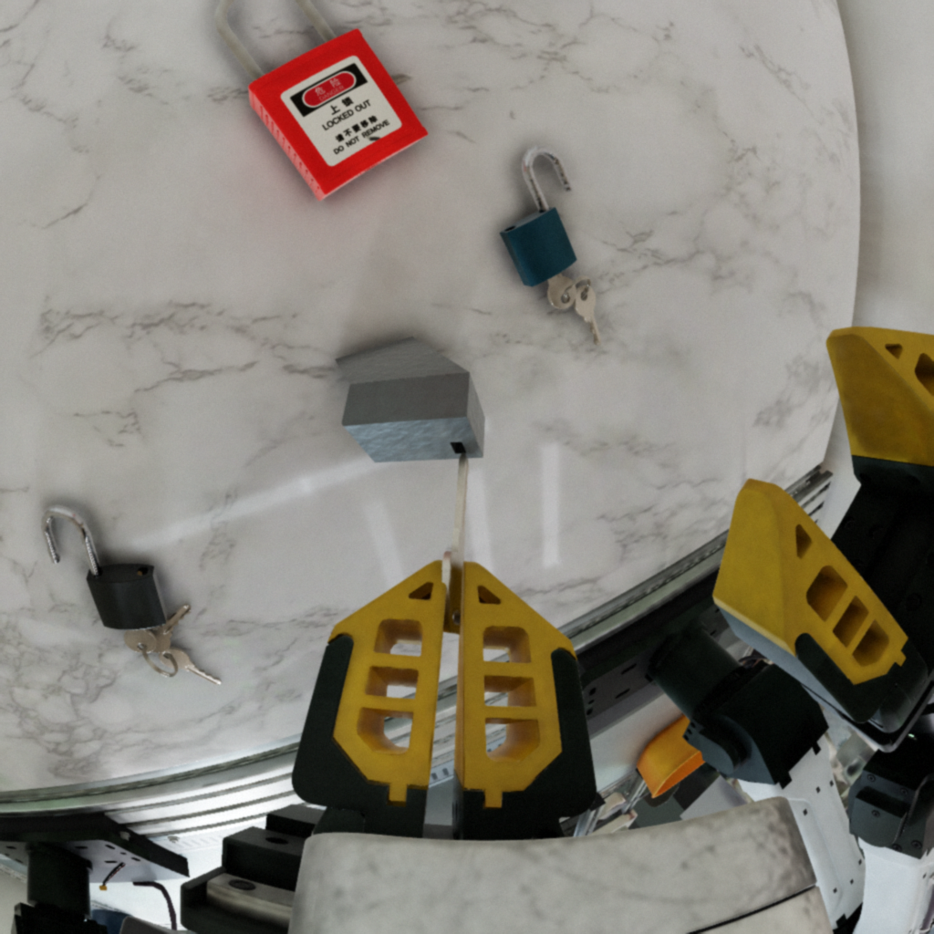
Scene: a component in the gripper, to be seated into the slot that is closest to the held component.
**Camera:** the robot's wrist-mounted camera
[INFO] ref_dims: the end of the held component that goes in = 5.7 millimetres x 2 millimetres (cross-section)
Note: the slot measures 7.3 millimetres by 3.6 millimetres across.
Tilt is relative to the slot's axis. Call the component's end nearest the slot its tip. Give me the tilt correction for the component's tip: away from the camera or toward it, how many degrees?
Away from the camera, 2.9°
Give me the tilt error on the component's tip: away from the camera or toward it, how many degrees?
Toward the camera, 2.9°
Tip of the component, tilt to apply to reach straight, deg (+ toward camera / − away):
-2.9°
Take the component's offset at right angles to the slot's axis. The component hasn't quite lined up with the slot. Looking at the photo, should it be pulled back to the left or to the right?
It should be pulled back to the left.
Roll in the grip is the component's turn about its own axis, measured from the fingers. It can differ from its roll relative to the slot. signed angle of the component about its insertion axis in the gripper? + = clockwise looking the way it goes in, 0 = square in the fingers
-14.4°
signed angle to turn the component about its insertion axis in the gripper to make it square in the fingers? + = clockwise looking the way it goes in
+14.4°
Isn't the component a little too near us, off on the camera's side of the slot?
No
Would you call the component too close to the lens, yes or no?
No
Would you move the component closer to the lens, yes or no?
Yes
